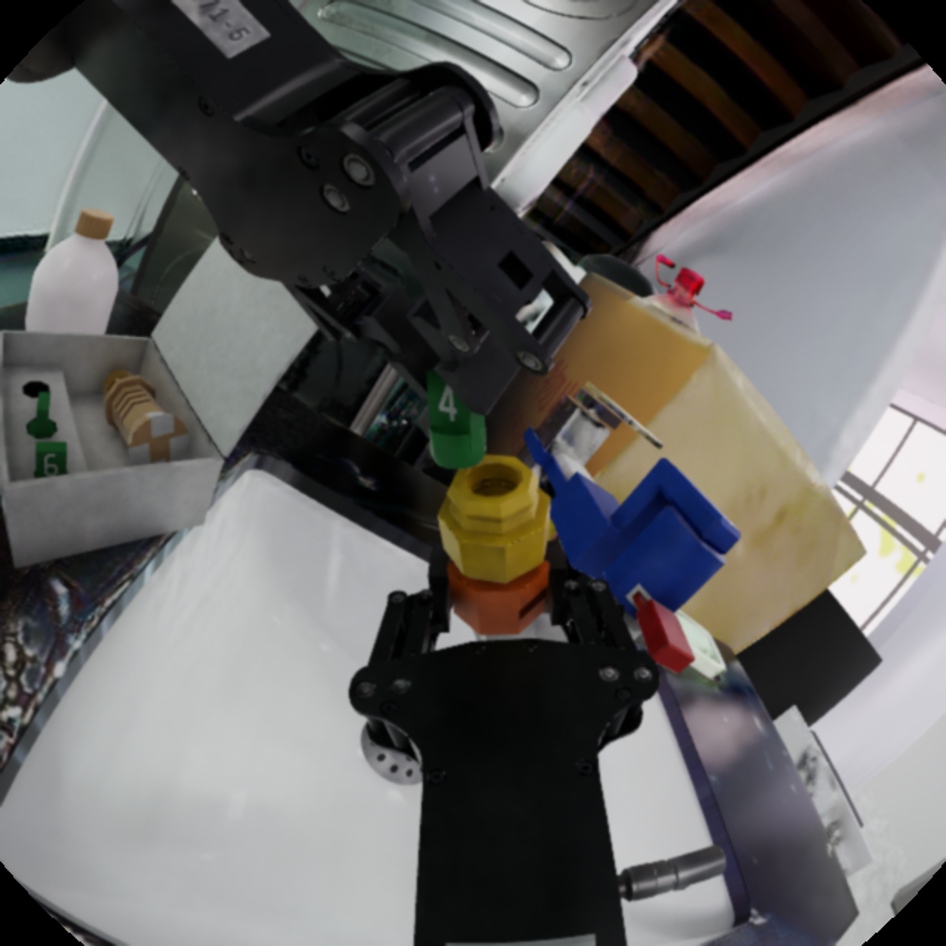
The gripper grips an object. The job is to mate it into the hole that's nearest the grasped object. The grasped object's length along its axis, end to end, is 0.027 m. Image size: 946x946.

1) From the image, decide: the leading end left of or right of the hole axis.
Left
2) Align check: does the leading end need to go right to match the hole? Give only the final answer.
Yes
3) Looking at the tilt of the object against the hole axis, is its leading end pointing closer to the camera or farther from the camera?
Closer
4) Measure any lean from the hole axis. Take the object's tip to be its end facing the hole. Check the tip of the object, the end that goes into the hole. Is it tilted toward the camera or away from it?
Toward the camera
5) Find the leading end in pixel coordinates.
[459, 459]
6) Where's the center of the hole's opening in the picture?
[492, 477]
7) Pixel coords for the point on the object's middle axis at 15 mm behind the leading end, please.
[456, 412]
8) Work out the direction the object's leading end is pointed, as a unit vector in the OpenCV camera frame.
[0.04, 0.90, 0.44]
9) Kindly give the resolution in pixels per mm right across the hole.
3.1
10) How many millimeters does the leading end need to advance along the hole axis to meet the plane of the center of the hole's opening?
9.4 mm
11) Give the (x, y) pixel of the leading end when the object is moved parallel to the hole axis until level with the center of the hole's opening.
[462, 483]
